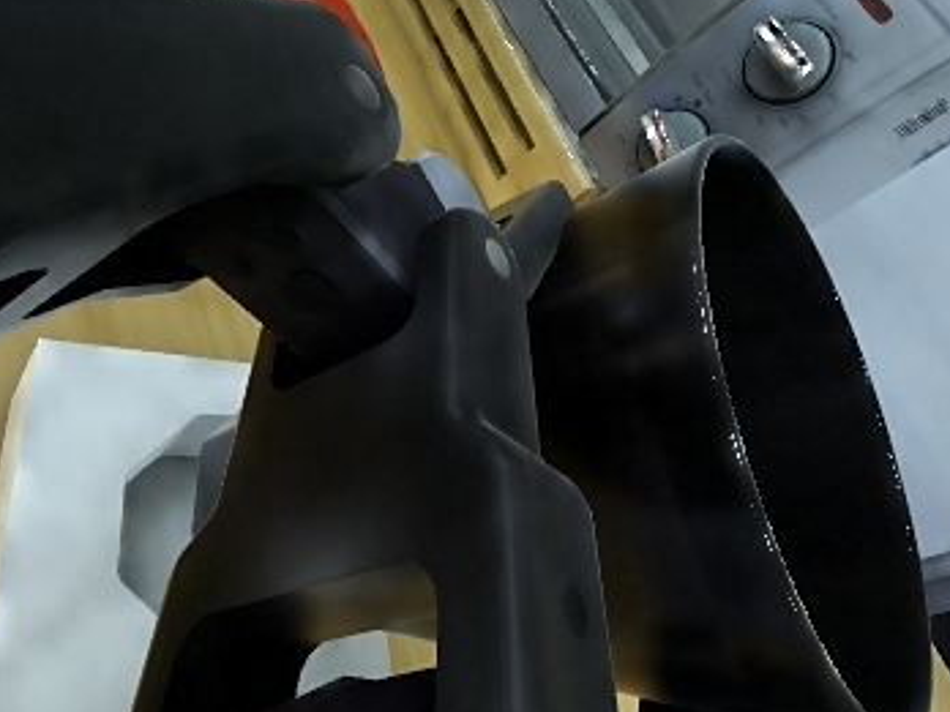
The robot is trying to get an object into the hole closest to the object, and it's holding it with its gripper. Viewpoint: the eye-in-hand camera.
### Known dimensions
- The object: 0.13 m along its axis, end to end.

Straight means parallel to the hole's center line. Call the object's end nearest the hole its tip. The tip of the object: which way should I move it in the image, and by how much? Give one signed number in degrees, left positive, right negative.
-9.9°
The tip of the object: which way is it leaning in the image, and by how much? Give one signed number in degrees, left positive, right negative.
9.9°
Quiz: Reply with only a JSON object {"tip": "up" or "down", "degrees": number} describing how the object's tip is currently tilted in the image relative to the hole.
{"tip": "up", "degrees": 9.7}
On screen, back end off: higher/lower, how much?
Lower, 9.7°
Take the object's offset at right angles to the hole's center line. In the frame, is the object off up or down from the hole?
up
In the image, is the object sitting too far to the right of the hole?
Yes
